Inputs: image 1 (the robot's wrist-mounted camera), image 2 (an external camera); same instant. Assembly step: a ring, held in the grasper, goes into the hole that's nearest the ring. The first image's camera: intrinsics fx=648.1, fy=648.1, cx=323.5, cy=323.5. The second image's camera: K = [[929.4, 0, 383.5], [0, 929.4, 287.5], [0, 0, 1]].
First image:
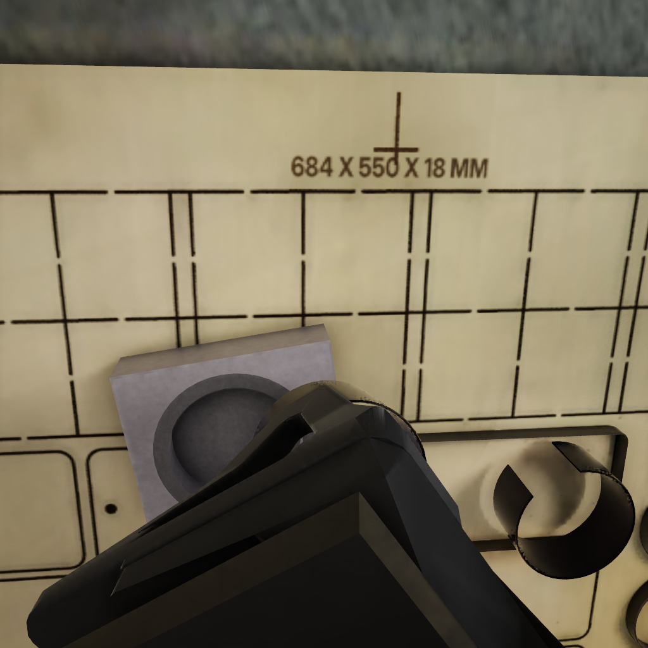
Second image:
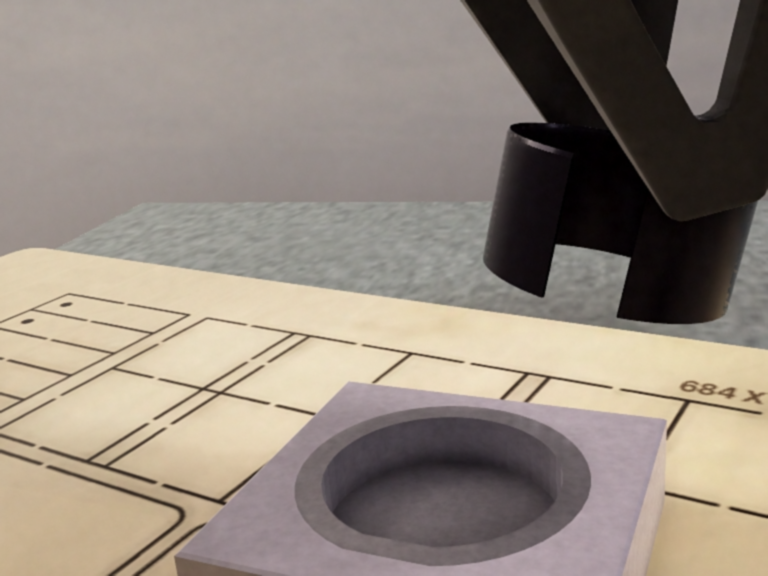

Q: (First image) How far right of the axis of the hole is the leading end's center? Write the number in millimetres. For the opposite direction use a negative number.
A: 27.3
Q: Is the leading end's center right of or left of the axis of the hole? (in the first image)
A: right
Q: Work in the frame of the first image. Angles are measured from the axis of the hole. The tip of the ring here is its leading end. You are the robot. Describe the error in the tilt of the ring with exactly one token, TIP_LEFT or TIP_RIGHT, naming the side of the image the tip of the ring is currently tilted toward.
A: TIP_LEFT
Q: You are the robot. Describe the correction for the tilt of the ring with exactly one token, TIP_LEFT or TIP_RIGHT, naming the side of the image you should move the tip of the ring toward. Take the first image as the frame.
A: TIP_RIGHT
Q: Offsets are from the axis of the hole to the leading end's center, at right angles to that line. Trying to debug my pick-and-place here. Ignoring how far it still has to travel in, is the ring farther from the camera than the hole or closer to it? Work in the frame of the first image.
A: Closer
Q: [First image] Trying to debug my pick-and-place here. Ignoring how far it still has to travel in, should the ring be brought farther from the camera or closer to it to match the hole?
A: Farther
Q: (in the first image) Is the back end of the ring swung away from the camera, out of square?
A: No
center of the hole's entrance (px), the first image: (236, 450)
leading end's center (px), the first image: (324, 453)
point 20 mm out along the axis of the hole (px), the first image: (235, 479)
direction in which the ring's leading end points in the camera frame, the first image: [-0.29, -0.13, 0.95]
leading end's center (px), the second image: (602, 278)
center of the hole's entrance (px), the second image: (440, 474)
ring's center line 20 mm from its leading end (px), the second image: (628, 169)
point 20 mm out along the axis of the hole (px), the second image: (434, 381)
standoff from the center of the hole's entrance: 37.6 mm
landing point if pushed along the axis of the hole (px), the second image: (601, 461)
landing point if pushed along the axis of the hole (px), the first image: (311, 402)
